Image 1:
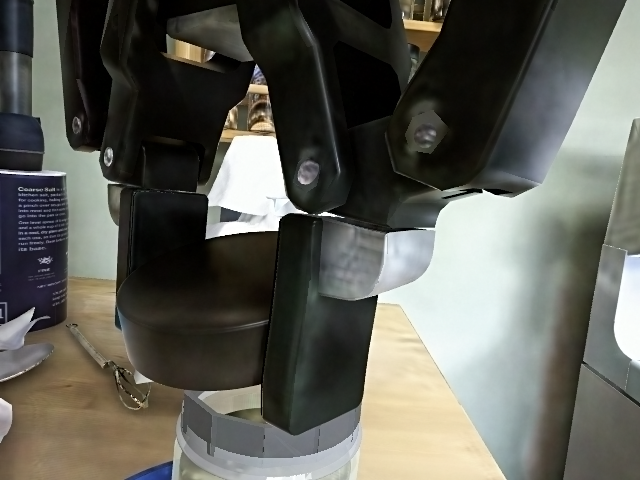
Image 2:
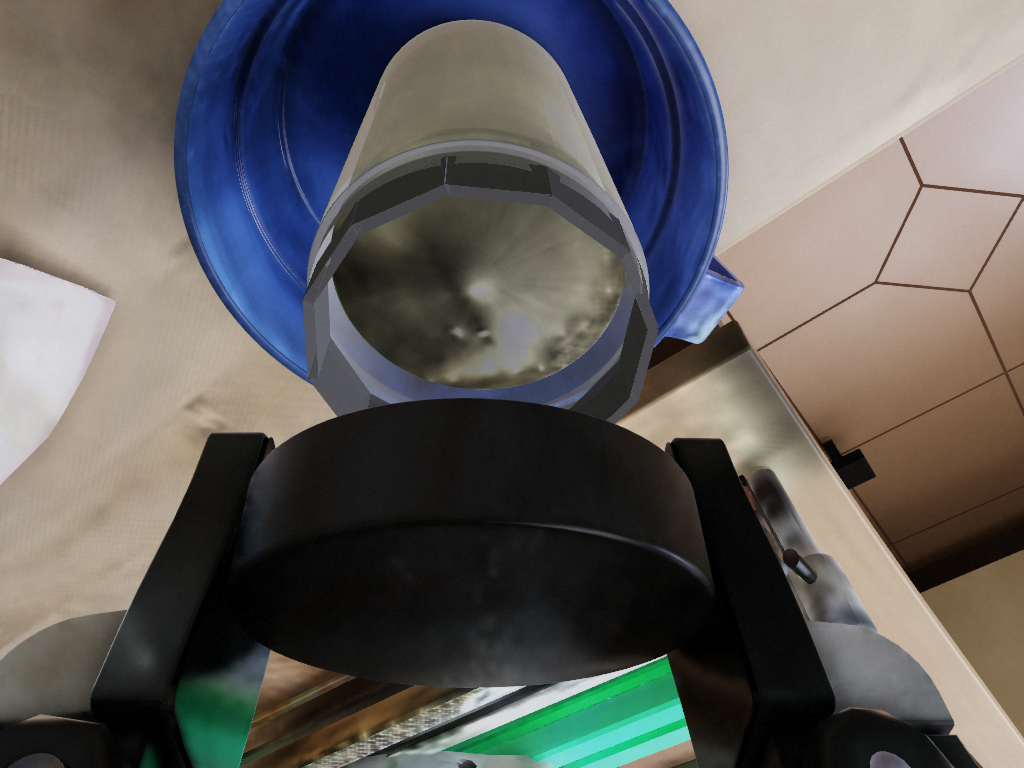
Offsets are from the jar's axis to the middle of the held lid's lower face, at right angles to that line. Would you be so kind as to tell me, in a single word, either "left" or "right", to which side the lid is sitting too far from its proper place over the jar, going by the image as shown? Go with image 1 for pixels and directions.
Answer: left

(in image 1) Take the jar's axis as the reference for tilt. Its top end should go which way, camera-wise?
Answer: Away from the camera.

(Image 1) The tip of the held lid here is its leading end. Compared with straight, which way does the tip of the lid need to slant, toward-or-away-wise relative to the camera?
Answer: Toward the camera

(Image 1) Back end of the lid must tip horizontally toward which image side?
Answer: Right

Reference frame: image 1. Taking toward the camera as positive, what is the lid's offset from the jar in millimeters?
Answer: 7.9 mm
